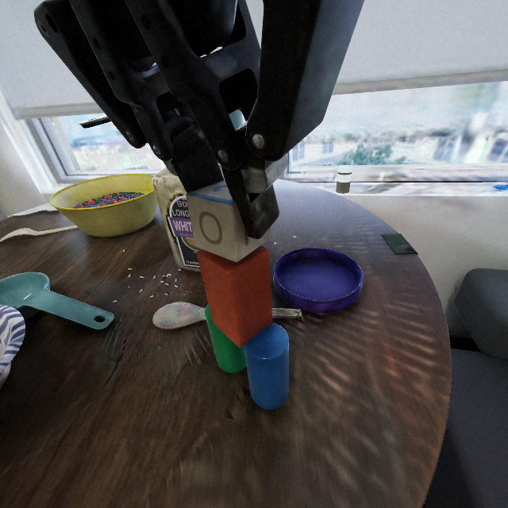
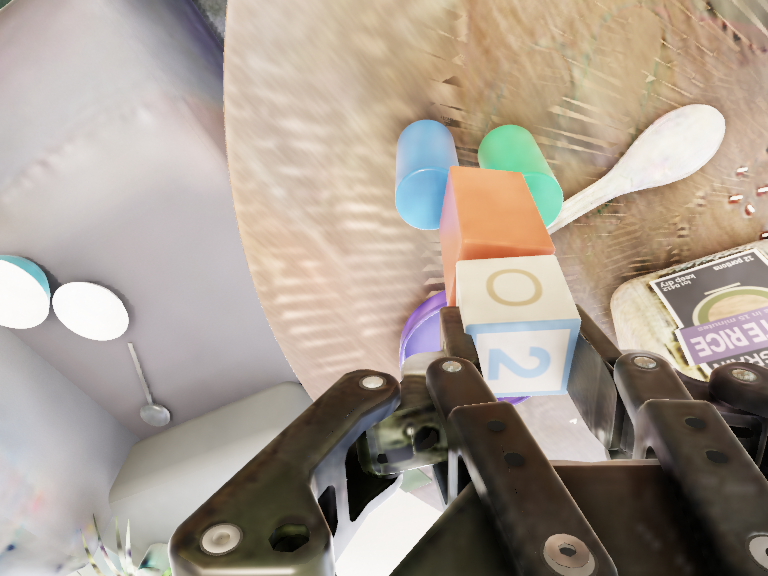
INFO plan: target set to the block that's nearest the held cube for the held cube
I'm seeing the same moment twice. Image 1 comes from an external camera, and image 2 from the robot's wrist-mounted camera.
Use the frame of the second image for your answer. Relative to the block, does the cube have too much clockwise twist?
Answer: No.

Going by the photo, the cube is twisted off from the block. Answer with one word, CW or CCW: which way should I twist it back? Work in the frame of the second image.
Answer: CW

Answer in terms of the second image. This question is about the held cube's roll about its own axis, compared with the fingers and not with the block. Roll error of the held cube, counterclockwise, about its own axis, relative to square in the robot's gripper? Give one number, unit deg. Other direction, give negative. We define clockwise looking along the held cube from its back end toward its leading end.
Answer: 3

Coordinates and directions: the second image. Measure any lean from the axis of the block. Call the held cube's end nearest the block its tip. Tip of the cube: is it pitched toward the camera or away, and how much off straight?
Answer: Toward, 3°

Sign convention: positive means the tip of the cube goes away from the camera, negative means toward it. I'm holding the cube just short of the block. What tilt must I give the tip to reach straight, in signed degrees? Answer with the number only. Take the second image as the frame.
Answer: 3

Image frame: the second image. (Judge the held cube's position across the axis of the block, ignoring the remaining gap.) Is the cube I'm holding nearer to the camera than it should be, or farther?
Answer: It's farther than it should be.
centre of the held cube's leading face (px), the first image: x=233, y=243
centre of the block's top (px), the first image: x=232, y=249
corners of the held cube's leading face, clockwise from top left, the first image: x=194, y=247, x=231, y=227, x=271, y=239, x=236, y=263
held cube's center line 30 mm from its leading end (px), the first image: x=228, y=190
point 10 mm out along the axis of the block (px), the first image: x=229, y=234
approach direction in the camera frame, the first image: [0.07, 0.83, 0.55]
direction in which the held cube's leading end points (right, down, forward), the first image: [0.05, 0.86, 0.51]
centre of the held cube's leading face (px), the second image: x=503, y=294
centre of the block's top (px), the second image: x=499, y=283
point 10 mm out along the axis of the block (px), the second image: x=504, y=301
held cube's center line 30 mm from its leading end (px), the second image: x=519, y=361
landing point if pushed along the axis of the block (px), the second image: x=501, y=289
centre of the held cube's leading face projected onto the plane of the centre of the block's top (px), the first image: x=234, y=247

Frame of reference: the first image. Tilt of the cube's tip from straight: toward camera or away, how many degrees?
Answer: Toward, 3°

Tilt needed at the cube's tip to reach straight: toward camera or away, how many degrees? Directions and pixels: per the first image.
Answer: Away, 3°
